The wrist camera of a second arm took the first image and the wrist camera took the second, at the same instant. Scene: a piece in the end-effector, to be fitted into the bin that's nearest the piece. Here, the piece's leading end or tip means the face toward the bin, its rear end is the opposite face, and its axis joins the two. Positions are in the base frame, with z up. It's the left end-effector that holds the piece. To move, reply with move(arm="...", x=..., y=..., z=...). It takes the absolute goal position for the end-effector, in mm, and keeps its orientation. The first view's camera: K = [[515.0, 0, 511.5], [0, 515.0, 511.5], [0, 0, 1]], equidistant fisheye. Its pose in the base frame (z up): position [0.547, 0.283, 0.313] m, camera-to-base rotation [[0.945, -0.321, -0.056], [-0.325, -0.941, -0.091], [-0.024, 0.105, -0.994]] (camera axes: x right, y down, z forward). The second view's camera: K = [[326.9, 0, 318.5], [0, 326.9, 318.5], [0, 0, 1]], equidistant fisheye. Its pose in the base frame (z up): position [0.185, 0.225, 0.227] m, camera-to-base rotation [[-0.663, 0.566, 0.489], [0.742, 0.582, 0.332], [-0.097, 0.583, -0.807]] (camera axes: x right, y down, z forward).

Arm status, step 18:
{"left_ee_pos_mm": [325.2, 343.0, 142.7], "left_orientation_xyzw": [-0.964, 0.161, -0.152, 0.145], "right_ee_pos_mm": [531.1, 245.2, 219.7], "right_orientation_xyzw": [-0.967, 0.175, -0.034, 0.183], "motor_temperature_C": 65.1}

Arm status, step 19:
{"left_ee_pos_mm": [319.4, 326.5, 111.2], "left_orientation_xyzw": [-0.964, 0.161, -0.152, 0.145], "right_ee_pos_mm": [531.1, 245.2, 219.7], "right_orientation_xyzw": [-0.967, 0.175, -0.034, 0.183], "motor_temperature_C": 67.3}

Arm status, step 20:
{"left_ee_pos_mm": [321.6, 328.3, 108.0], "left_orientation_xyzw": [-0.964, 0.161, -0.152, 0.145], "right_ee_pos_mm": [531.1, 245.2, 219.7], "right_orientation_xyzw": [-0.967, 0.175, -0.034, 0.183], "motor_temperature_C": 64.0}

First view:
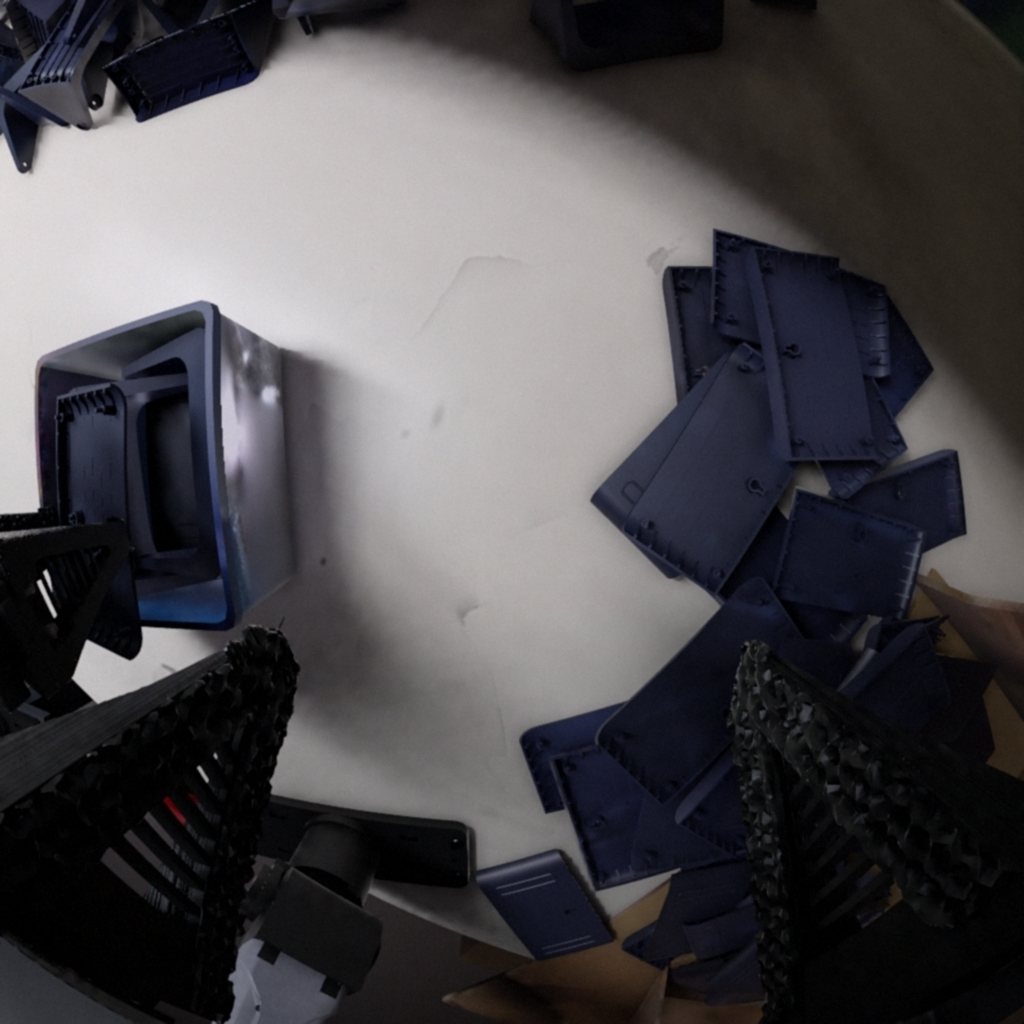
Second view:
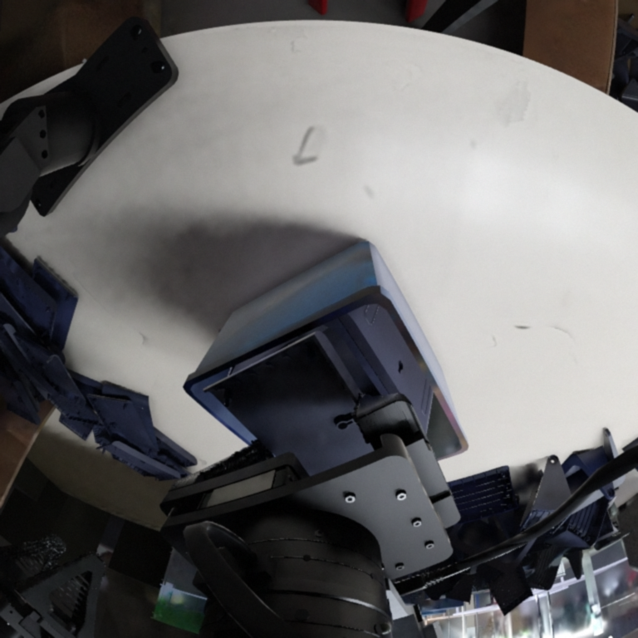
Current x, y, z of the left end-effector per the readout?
[321.6, 328.3, 108.0]
